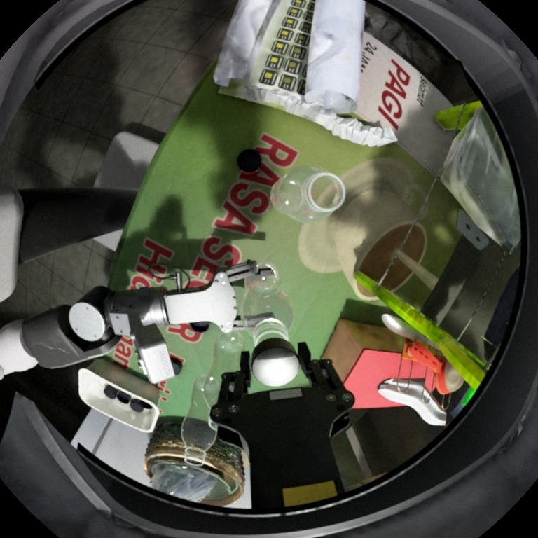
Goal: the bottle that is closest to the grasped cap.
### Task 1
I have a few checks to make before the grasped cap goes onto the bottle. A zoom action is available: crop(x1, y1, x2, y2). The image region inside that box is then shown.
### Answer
crop(220, 310, 320, 410)
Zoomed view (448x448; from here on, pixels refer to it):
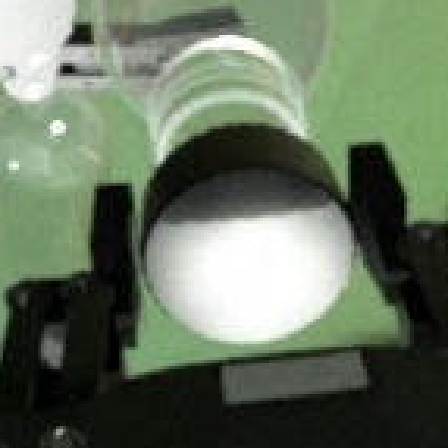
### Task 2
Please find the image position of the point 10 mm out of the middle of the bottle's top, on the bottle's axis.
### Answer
(236, 185)
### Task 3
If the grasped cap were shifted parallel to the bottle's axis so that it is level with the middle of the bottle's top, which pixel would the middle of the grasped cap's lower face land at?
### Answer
(233, 152)
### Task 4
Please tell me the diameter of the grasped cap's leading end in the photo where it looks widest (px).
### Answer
202 px
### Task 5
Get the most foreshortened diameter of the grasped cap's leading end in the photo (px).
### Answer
172 px
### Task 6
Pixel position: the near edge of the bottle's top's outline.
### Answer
(223, 94)
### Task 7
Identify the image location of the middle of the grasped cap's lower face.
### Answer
(242, 212)
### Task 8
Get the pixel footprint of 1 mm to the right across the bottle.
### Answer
4.6
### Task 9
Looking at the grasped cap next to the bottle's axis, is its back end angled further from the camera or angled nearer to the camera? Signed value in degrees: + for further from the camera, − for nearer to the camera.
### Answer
-8.4
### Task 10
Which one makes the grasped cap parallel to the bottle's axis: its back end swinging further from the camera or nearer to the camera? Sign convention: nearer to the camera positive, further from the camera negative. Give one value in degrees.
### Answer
-8.4
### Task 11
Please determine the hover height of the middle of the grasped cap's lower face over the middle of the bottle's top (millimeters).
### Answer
21 mm
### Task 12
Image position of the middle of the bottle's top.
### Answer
(232, 158)
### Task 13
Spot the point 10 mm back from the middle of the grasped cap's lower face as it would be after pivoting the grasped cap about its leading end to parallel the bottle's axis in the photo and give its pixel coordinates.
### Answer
(247, 244)
